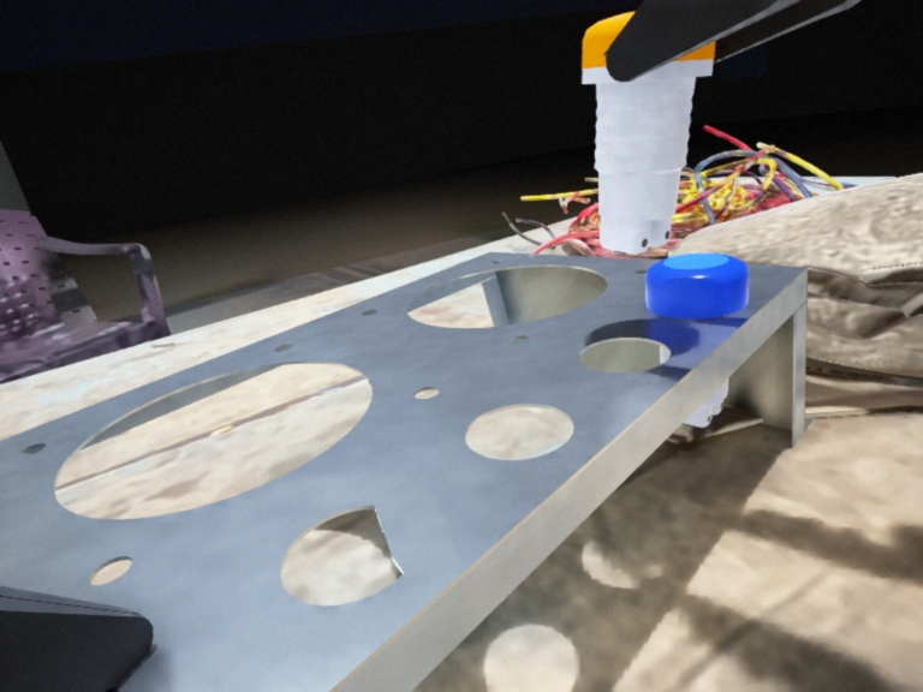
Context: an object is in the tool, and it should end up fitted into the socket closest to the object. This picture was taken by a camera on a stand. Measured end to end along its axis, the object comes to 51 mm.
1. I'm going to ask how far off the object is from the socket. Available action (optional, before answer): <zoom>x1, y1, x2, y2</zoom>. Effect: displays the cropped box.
<zoom>500, 0, 920, 420</zoom>
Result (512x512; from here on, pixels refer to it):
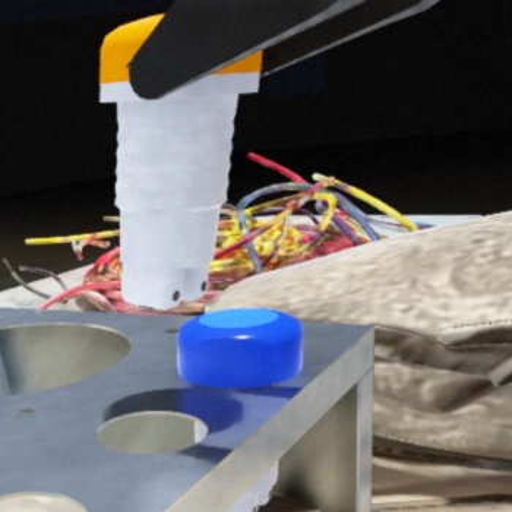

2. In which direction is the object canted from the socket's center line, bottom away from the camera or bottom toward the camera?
away

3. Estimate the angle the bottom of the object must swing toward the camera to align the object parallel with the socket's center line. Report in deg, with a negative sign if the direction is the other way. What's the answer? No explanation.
2

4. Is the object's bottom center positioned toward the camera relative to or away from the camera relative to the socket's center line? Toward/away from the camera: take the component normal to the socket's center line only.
away

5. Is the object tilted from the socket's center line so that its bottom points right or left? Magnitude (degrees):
6 degrees left

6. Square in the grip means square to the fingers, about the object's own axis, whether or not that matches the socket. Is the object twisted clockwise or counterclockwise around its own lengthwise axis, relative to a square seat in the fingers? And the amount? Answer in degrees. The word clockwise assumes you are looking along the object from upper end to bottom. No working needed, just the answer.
11 degrees clockwise
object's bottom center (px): (163, 302)
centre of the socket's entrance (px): (150, 431)
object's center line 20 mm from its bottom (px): (169, 199)
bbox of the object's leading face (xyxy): [118, 291, 207, 314]
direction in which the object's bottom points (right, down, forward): [0.06, 0.91, 0.41]
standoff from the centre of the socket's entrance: 23.0 mm
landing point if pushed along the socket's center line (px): (167, 407)
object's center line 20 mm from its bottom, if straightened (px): (158, 200)
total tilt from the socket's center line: 6 degrees
